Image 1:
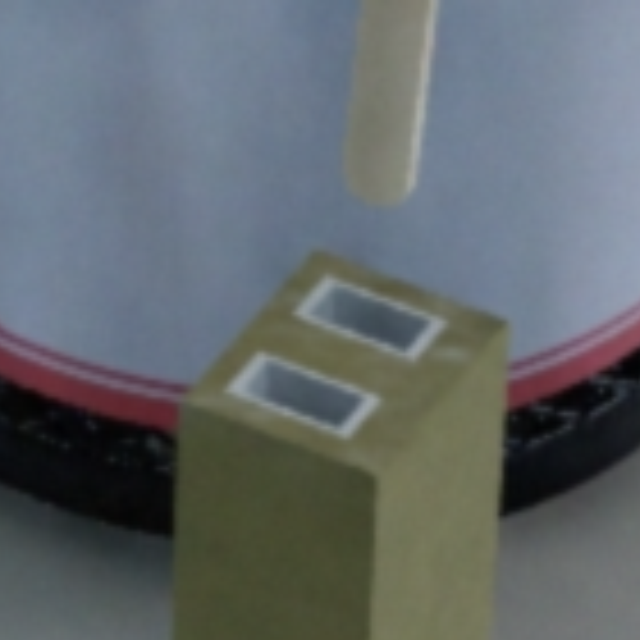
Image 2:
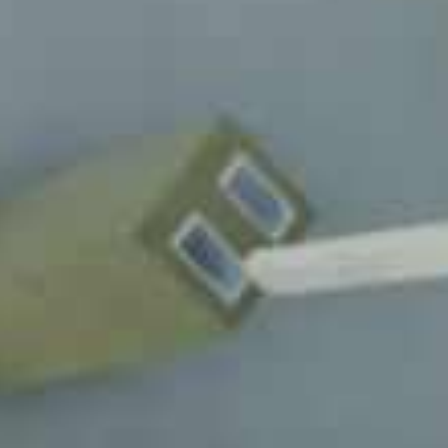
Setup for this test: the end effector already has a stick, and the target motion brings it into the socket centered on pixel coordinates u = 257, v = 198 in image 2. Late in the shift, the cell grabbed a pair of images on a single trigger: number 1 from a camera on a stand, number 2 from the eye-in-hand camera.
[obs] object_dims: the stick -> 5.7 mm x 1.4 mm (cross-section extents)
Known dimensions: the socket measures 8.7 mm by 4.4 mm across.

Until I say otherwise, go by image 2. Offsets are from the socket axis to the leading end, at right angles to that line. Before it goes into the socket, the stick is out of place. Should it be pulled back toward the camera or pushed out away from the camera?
Pushed out
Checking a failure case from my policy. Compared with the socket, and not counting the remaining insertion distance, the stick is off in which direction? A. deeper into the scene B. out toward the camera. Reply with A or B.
B
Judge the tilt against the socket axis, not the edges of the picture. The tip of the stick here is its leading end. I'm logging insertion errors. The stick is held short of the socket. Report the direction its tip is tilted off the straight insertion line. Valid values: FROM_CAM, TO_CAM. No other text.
FROM_CAM
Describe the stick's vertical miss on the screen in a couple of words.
Too far down
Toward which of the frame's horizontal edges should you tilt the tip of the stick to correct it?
Toward the bottom edge
